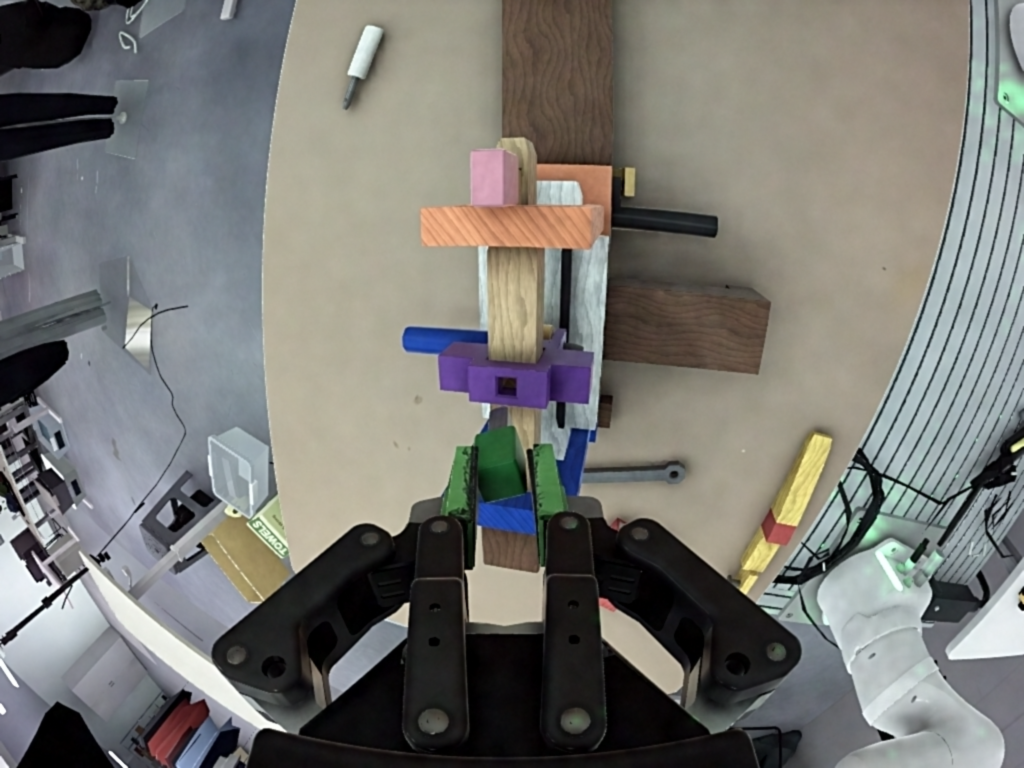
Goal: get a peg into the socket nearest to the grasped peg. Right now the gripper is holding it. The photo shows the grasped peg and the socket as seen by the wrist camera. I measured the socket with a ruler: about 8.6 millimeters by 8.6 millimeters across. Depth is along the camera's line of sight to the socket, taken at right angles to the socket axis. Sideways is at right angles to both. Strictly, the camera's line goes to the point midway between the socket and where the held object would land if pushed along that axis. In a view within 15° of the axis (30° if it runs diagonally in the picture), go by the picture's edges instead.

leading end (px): (501, 412)

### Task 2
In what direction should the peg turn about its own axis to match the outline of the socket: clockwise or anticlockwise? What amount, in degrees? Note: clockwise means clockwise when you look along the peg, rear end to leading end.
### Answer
clockwise, 16.0°

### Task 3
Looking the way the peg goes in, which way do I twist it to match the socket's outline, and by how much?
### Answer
Clockwise, 16.0°
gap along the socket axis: 9.4 mm

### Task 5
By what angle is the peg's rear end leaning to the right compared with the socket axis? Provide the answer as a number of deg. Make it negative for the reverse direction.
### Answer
12.2
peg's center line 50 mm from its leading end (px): (499, 479)

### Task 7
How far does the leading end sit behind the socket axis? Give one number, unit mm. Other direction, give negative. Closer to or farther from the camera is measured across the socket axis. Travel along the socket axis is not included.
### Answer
6.8

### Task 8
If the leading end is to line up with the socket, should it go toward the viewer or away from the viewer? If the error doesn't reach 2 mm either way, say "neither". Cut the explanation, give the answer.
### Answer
toward
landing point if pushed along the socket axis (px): (506, 402)

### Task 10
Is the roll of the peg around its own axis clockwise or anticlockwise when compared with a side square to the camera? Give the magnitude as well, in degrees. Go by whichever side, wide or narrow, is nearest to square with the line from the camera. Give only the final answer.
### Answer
anticlockwise, 18.5°

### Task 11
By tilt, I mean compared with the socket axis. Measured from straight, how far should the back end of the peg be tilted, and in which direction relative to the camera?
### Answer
6.9°, away from the camera

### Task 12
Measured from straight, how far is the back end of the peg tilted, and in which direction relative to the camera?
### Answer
6.9°, toward the camera
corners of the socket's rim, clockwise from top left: (496, 376), (517, 378), (517, 397), (496, 395)
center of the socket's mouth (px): (506, 387)
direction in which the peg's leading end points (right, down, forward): [-0.01, -0.40, 0.92]

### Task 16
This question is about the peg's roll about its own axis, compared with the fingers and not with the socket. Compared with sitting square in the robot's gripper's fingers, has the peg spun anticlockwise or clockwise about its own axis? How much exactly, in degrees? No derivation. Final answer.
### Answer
anticlockwise, 16.3°
